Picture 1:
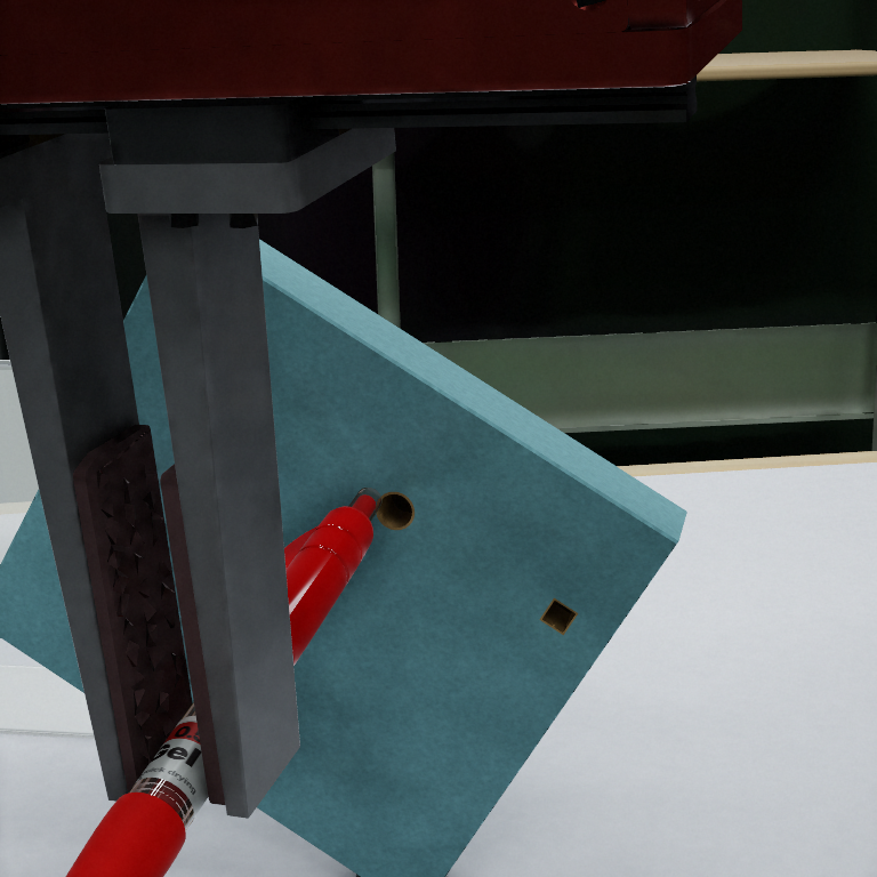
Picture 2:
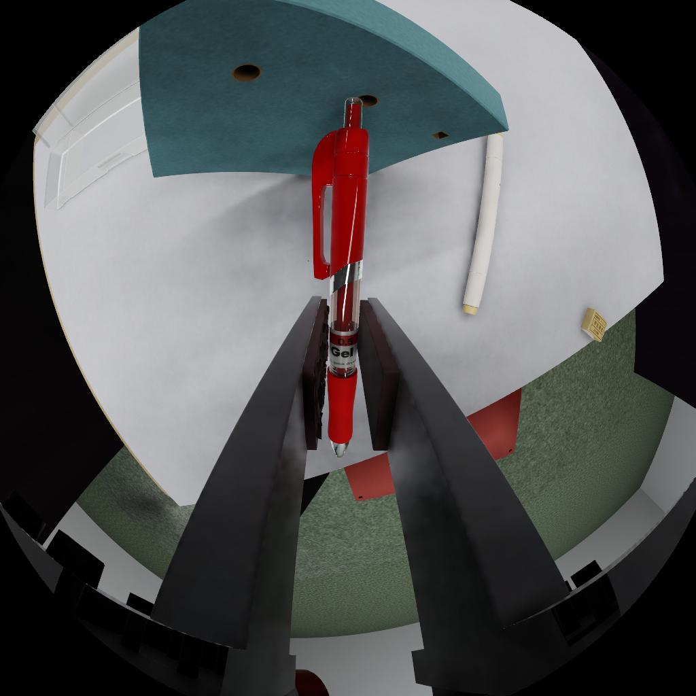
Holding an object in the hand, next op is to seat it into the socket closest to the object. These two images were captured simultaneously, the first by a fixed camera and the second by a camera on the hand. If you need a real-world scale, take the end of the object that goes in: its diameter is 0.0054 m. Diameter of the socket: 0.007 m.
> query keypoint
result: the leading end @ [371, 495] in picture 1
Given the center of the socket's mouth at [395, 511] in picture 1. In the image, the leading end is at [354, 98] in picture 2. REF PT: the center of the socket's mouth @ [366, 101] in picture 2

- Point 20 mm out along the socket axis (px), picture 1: [366, 543]
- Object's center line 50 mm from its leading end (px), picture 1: [274, 640]
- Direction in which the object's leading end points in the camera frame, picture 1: [0.30, -0.47, 0.83]
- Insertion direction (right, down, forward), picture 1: [0.24, -0.26, 0.93]
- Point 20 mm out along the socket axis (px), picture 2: [370, 150]
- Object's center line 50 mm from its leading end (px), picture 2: [347, 246]
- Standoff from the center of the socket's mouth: 1.6 mm
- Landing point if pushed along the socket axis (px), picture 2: [353, 95]
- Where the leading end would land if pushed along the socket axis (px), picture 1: [373, 493]

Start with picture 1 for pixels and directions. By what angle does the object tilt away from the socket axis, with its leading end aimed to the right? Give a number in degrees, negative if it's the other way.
4

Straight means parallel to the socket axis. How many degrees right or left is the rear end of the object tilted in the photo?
4° left.

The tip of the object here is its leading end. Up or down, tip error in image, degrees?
Up 13°

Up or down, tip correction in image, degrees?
Down 13°

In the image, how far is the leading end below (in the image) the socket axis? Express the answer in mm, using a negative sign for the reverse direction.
-3.3

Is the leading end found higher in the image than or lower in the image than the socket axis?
Higher

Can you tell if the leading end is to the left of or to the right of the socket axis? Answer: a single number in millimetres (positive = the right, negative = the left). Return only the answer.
-4.3

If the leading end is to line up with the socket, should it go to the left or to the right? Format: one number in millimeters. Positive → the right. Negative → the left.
4.3

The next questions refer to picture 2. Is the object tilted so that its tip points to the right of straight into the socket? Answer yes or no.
yes
